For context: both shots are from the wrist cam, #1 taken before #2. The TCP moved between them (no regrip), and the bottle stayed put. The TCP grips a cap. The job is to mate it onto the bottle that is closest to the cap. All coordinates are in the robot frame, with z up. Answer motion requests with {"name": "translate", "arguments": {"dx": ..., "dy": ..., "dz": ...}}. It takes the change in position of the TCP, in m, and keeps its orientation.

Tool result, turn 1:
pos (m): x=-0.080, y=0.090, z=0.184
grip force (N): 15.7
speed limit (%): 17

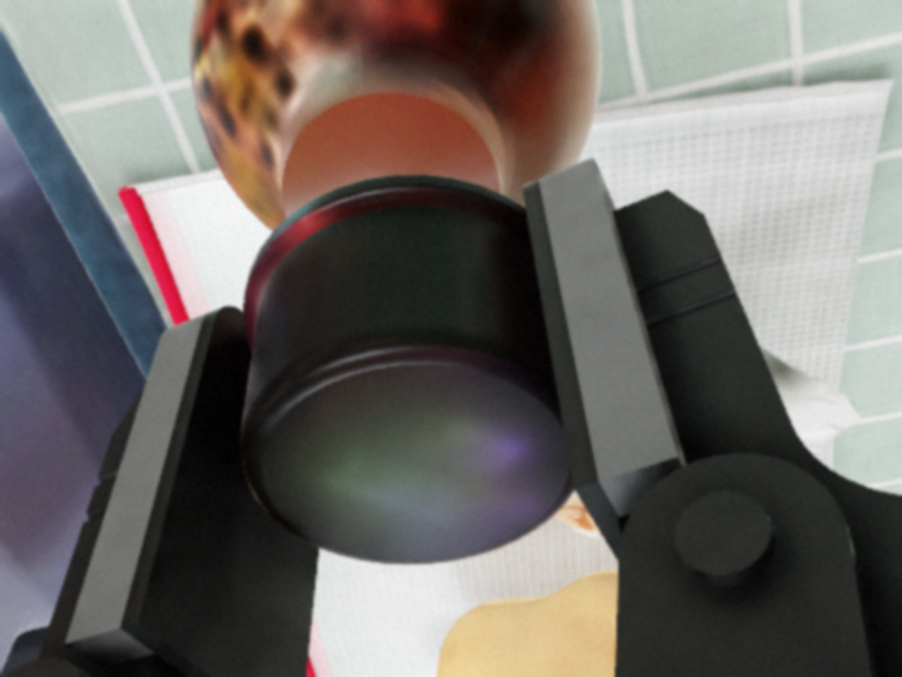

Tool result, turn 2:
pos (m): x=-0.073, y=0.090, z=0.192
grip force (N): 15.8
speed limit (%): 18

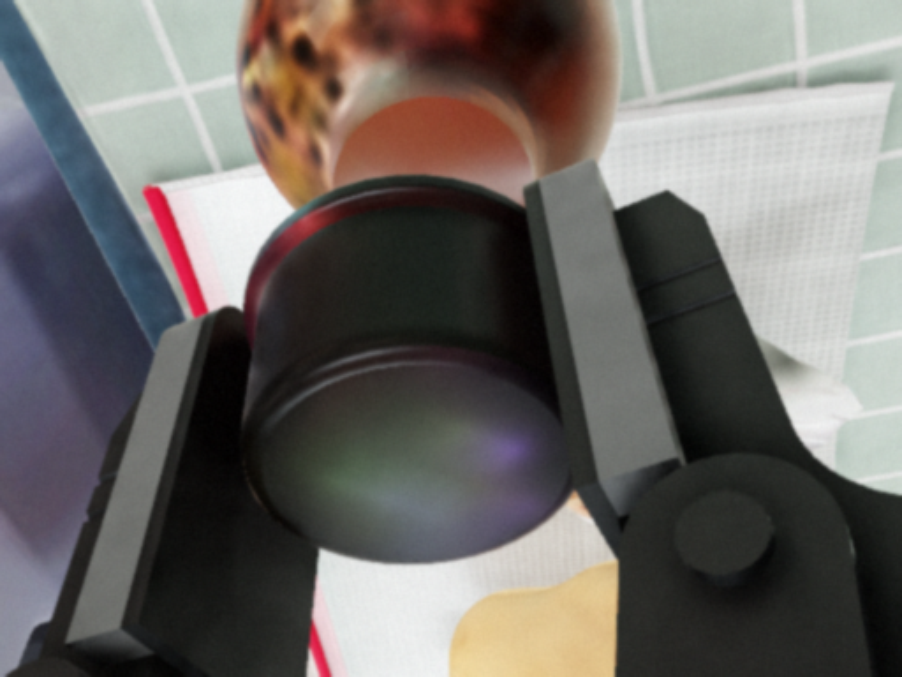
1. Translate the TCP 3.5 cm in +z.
{"name": "translate", "arguments": {"dx": 0.000, "dy": 0.000, "dz": 0.035}}

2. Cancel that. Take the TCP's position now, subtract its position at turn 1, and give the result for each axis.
x=0.007, y=0.000, z=0.008

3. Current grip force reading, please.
15.8 N
